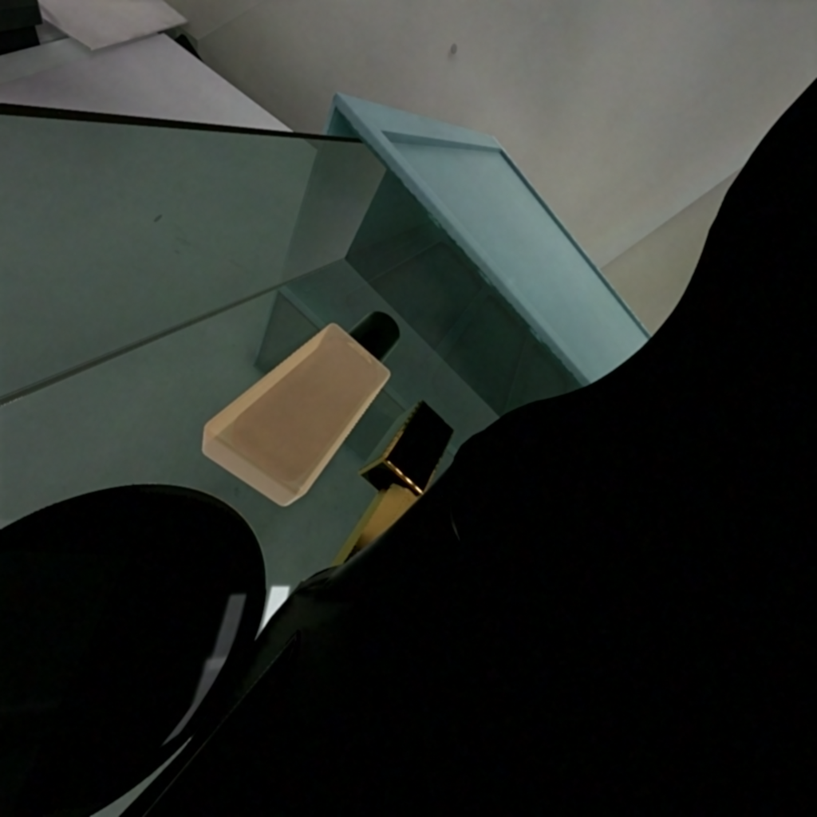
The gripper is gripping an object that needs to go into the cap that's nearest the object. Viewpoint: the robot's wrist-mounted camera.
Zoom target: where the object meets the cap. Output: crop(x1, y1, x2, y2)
crop(350, 440, 490, 580)
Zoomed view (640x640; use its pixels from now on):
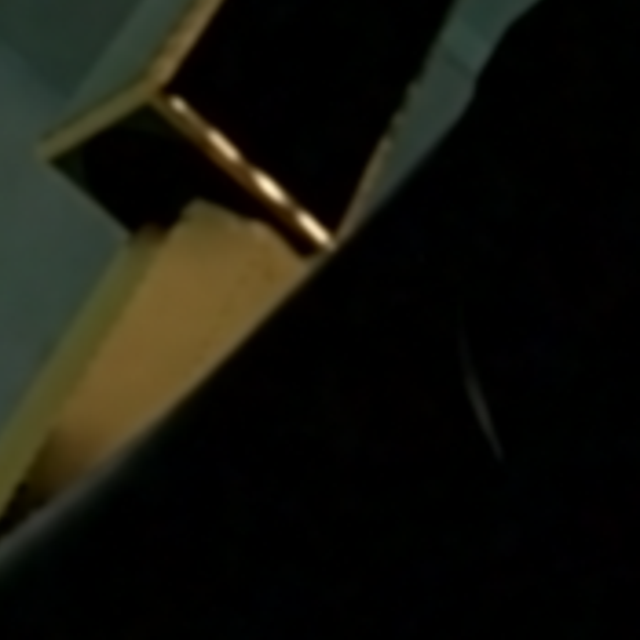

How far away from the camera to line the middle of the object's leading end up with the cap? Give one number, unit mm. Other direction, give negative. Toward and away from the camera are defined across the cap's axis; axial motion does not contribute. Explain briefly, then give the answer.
Leading end at (233, 270), cap at (176, 204)
Gap along the axis ≈ 4.3 mm
Pushed straight in, it lands at (255, 229)
Its miss has a component of 20.1 px towards the camera
Scale that way ≈ 5.7 px/mm
Offset = 20.1 / 5.7 = 3.5 mm
=> 3.5

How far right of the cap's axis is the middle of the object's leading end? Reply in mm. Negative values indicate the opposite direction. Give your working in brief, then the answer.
Leading end at (233, 270), cap at (176, 204)
Gap along the axis ≈ 4.3 mm
Pushed straight in, it lands at (255, 229)
Its miss has a component of 81.1 px right
Scale that way ≈ 11.7 px/mm
Offset = 81.1 / 11.7 = 6.9 mm
=> 6.9

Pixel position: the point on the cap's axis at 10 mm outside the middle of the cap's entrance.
(118, 299)

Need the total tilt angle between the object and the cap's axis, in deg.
2°
